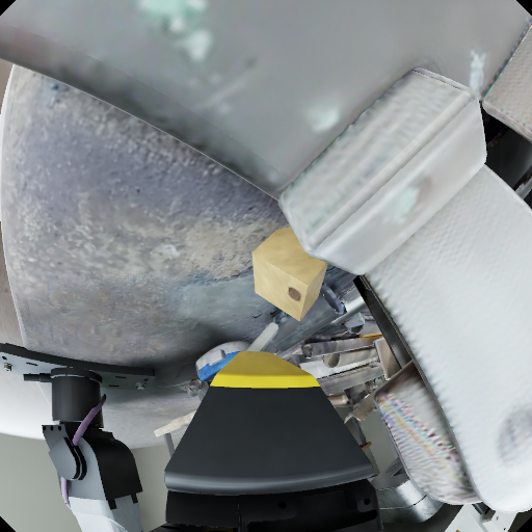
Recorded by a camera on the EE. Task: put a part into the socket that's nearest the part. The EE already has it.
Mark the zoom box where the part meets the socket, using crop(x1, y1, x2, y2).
crop(230, 280, 340, 390)
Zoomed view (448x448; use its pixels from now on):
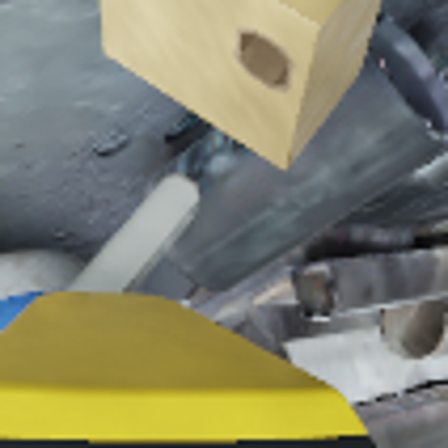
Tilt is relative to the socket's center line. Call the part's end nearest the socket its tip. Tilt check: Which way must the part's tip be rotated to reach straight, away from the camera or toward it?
The tip must be rotated 17° toward the camera.
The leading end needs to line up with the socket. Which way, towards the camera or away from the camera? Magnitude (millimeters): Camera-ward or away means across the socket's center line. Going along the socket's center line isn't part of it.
5.1 mm away
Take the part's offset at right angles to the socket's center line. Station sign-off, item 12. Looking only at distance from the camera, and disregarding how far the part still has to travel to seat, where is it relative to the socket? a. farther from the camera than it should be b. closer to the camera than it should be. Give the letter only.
b
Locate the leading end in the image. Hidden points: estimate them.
(186, 189)
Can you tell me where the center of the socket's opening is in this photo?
(263, 60)
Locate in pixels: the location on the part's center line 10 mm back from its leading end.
(145, 238)
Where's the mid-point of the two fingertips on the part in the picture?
(100, 315)
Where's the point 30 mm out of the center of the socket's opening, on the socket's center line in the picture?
(136, 211)
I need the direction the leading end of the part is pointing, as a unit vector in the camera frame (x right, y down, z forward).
[0.53, -0.46, 0.71]
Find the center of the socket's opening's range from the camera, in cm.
15.0 cm
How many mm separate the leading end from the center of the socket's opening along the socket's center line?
25.0 mm
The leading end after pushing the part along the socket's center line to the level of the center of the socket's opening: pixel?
(291, 60)
